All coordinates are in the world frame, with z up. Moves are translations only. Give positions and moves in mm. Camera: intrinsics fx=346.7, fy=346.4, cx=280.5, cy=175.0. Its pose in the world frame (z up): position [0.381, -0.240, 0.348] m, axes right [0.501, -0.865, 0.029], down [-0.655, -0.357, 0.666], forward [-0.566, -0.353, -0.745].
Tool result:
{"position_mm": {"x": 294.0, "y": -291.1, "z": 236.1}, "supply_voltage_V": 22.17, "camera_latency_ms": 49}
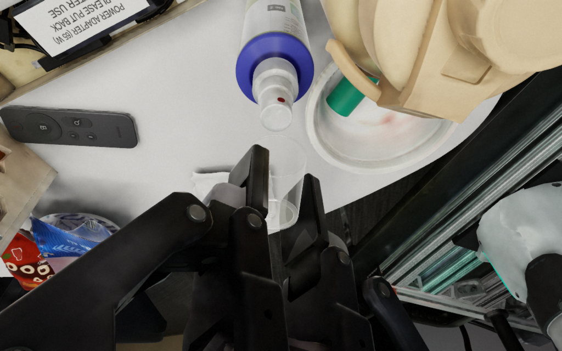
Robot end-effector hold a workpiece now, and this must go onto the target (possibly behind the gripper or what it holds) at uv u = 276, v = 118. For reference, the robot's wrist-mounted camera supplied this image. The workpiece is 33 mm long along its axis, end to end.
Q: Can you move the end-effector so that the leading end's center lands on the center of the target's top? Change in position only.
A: {"x": -1.5, "y": -1.4, "z": -34.9}

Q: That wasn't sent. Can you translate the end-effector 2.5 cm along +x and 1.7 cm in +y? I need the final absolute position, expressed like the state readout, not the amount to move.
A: {"x": 319.0, "y": -274.1, "z": 236.1}
